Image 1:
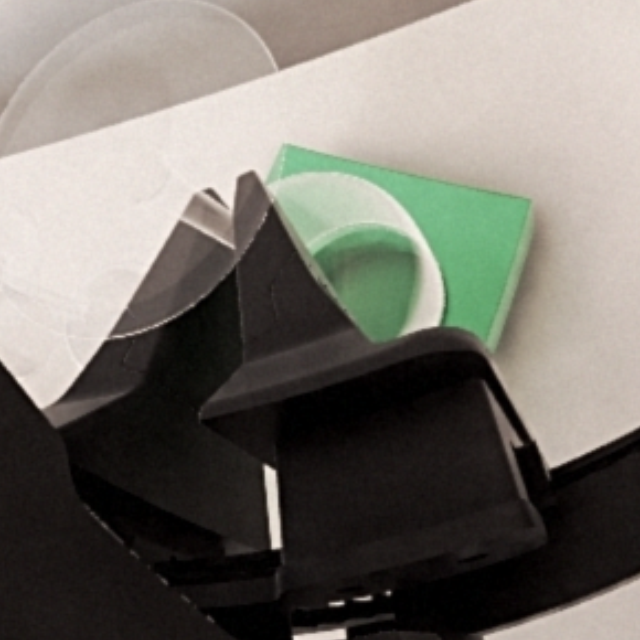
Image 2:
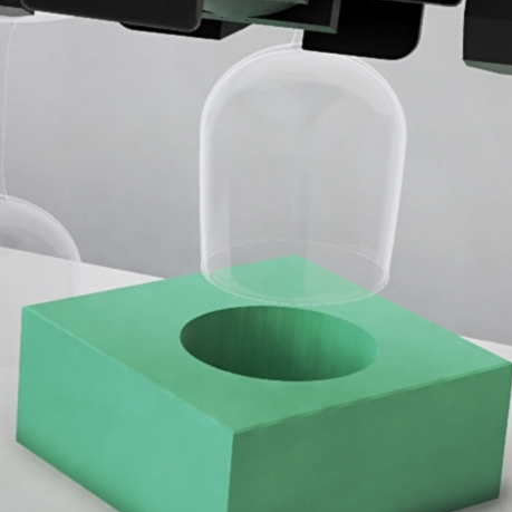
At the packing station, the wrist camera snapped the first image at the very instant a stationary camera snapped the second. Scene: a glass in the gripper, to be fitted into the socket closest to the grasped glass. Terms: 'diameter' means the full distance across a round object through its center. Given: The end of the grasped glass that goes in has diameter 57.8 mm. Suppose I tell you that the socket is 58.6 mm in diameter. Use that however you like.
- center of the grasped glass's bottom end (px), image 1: (360, 302)
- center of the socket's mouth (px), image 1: (365, 306)
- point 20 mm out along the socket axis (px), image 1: (350, 297)
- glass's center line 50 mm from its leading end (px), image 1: (306, 272)
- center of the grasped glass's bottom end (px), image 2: (295, 272)
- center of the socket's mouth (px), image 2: (279, 342)
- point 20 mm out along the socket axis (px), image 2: (285, 278)
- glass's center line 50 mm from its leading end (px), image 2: (306, 106)
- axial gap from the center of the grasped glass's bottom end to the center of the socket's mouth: 23.7 mm
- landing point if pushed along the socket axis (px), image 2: (288, 348)
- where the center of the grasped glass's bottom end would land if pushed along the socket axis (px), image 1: (377, 312)
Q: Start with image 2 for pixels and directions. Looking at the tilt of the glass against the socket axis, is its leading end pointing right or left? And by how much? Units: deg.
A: right, 1°
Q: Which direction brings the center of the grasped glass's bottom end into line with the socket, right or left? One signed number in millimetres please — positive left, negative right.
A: 2.7
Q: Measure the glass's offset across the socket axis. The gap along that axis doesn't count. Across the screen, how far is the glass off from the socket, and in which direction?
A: 2.7 mm to the right
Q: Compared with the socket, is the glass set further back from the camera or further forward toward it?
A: Further forward
